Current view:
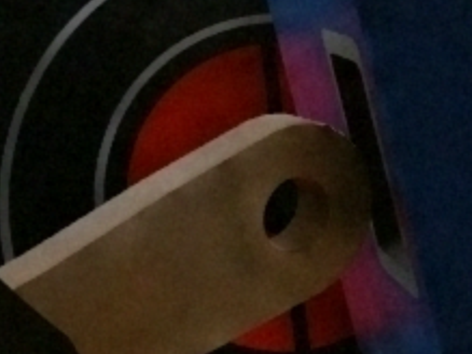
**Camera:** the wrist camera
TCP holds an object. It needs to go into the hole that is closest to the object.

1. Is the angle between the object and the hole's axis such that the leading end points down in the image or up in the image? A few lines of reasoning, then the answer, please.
Leading end at x=353, y=168
30 mm back along its center line: x=135, y=289
If it were straight, that would be at x=106, y=248
The difference has a component of 45.4 px down in the image
At about 9.2 px/mm, that's 45.4 / 9.2 = 4.9 mm
Its rear end leans asin(4.9 / 30) = 9° that way, so its leading end points up in the image
So: up
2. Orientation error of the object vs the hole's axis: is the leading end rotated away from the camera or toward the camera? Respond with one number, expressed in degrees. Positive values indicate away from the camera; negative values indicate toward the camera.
16
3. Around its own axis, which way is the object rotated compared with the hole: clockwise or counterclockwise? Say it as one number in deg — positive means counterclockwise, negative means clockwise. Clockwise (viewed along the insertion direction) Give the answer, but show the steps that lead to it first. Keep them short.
Across its leading end, its midline runs from x=342, y=127 to x=365, y=208
Matched to the hole, that would run from x=339, y=127 to x=367, y=209
So it's rolled about 6° clockwise
So: -6
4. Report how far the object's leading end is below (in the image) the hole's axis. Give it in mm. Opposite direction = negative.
0.3
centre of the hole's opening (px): x=369, y=161
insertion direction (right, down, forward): [0.93, -0.29, 0.21]
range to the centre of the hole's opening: 13.9 cm
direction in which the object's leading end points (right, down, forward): [0.78, -0.40, 0.48]
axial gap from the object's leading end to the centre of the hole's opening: 2.7 mm
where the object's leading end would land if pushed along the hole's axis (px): x=374, y=161
